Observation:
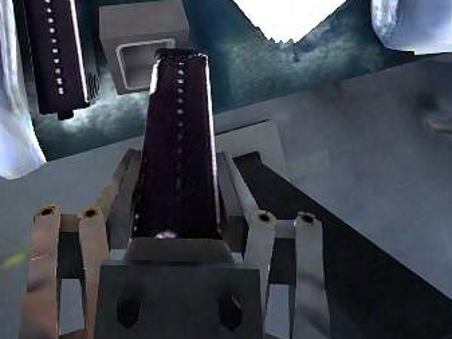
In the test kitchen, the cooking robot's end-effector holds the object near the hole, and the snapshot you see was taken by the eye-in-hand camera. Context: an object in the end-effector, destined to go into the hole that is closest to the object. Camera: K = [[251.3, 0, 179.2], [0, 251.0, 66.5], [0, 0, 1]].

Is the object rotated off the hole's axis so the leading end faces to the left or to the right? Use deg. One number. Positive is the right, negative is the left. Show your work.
Leading end at (180, 74)
50 mm back along its center line: (178, 115)
If it were straight, that would be at (191, 119)
The difference has a component of 11.5 px to the left
At about 1.12 px/mm, that's 11.5 / 1.12 = 10.3 mm
Its rear end leans asin(10.3 / 50) = 12° that way, so its leading end points to the right
Answer: 12
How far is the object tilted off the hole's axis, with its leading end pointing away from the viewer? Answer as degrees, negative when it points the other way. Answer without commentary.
11
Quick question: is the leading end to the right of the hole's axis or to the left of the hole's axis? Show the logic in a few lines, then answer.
Leading end at (180, 74), hole at (147, 67)
Gap along the axis ≈ 12.9 mm
Pushed straight in, it lands at (177, 64)
Its miss has a component of 29.8 px to the right
Scale that way ≈ 0.97 px/mm
Offset = 29.8 / 0.97 = 30.7 mm
Answer: Right
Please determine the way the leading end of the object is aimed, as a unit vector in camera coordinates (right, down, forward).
[0.02, -0.71, 0.71]
